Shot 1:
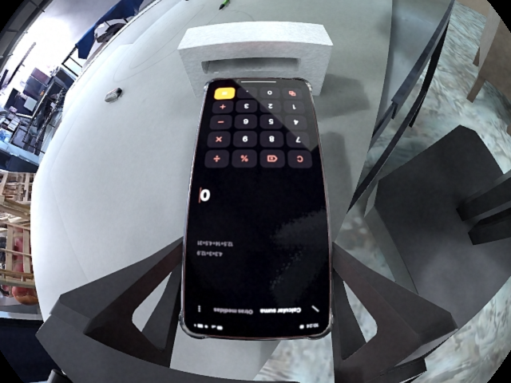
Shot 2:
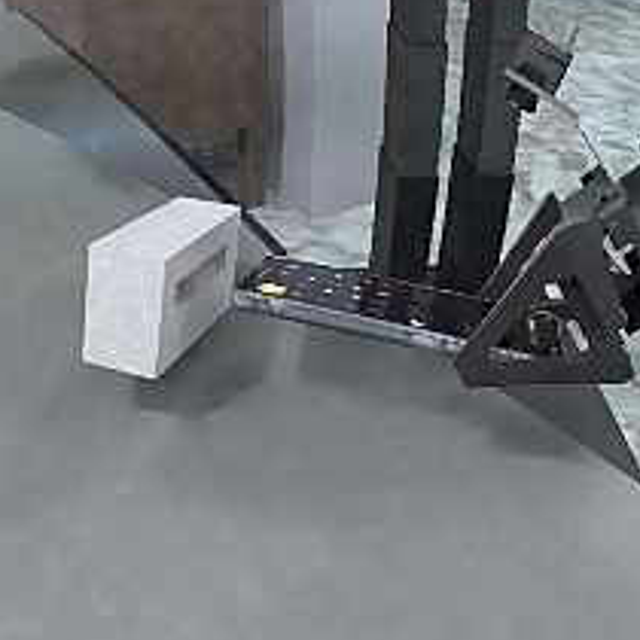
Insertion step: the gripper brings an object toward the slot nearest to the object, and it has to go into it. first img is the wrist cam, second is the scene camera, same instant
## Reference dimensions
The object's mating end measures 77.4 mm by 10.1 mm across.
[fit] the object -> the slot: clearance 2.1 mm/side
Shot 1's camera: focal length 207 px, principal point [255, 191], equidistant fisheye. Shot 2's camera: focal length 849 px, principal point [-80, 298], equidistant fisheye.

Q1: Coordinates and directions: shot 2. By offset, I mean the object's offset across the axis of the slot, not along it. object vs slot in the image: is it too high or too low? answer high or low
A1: high
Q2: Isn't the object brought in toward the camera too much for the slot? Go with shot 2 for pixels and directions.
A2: No
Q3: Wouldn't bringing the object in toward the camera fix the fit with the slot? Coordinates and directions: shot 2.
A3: Yes
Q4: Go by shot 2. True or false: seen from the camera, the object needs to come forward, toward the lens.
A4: True
